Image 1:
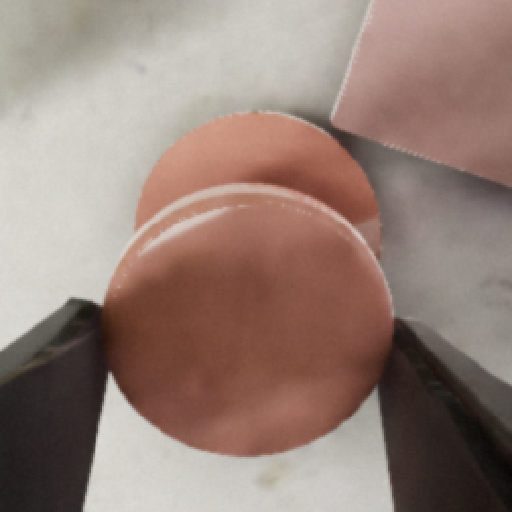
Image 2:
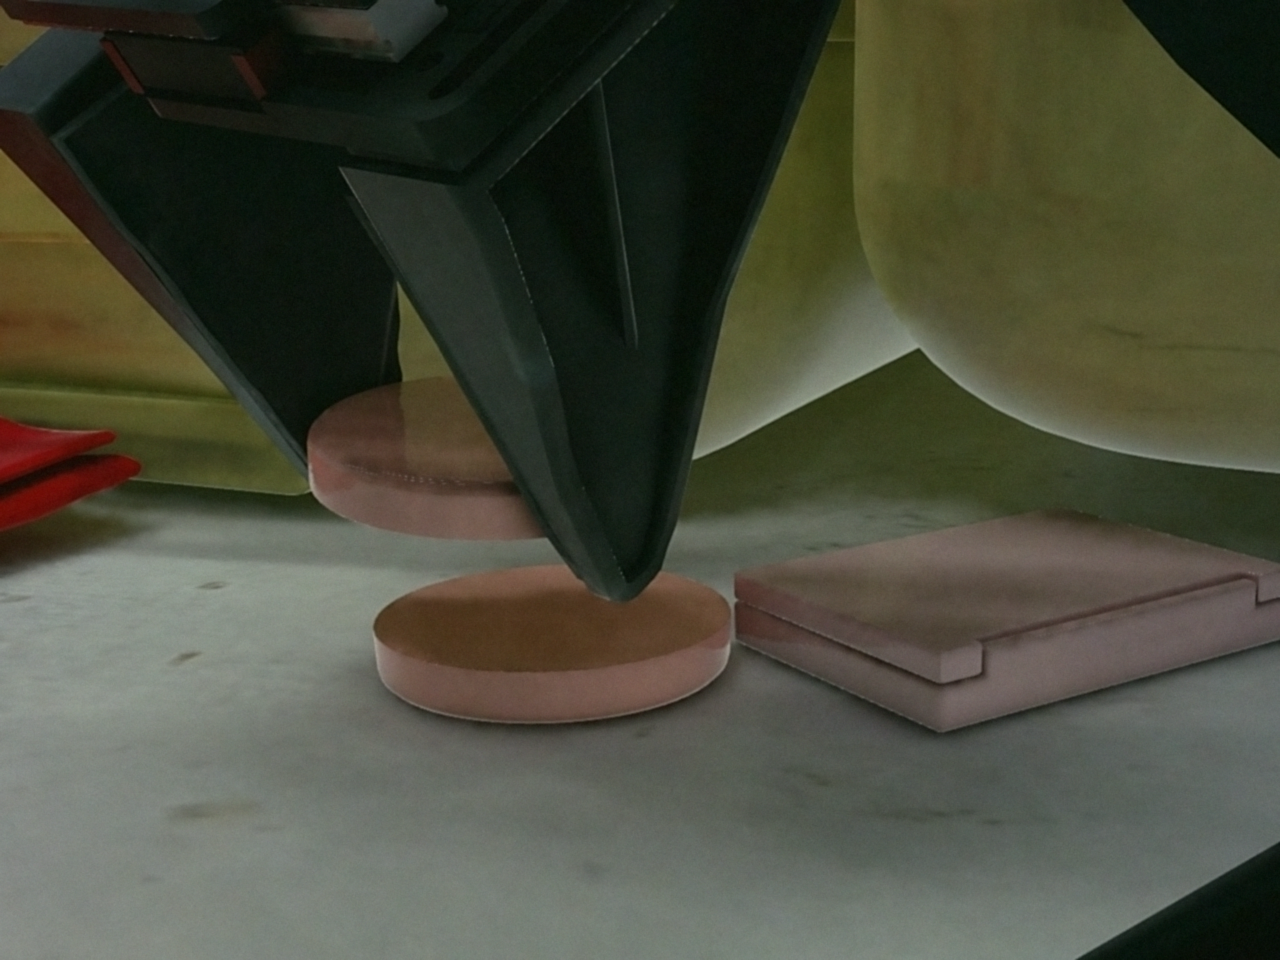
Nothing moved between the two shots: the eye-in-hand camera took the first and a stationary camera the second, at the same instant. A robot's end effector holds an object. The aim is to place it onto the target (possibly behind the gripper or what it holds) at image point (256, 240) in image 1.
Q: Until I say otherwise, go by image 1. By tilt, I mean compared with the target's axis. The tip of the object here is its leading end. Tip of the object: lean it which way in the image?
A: Right
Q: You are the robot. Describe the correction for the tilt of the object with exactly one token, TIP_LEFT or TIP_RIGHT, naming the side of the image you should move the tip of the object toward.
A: TIP_RIGHT
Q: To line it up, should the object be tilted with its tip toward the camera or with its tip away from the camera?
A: Tilt it 2.1° with its tip away from the camera.
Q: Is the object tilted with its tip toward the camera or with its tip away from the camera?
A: It's tilted 2.1° with its tip toward the camera.
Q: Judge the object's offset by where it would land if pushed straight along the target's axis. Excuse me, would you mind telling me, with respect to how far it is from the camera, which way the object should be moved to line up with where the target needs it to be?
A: Nearer the camera
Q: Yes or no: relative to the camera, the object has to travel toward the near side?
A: Yes
